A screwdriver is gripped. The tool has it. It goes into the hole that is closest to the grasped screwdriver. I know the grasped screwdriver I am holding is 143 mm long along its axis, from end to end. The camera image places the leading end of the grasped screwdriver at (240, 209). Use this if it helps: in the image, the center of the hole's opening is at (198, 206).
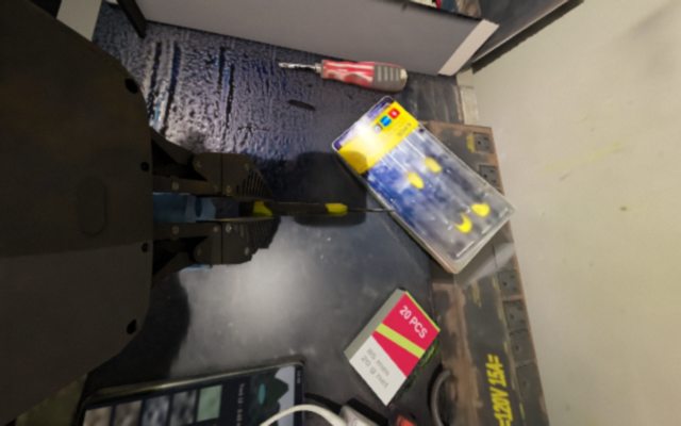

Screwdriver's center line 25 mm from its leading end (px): (270, 209)
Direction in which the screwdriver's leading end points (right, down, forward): [-0.99, -0.01, -0.14]
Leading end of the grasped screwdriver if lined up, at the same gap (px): (240, 207)
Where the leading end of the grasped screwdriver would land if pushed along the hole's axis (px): (200, 209)
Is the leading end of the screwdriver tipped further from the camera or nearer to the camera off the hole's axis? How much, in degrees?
7° further
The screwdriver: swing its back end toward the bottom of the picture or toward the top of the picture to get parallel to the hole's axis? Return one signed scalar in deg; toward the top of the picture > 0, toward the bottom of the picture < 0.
0
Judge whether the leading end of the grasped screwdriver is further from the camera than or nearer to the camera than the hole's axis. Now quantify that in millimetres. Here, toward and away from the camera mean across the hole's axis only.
Hard to tell from this view: probably between 4.0 mm nearer and 7.0 mm further. I'd look again from closer, or from another side.
